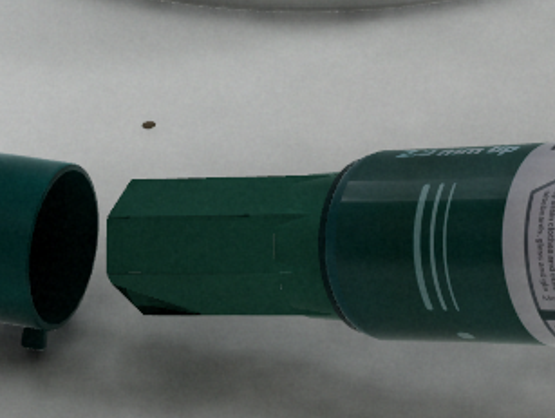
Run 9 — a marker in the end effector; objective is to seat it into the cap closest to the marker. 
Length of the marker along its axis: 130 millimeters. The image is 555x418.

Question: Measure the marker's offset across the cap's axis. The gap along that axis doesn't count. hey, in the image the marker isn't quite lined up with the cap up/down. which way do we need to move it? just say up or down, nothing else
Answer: down
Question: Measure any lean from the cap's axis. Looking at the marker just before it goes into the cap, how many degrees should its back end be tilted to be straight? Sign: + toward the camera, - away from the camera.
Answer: -13.8°
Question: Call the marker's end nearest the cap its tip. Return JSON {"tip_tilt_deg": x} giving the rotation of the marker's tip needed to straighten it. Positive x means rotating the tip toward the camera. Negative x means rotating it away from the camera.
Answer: {"tip_tilt_deg": 13.8}
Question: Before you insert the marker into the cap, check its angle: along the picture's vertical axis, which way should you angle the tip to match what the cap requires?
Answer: Up
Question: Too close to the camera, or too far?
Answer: Too far.
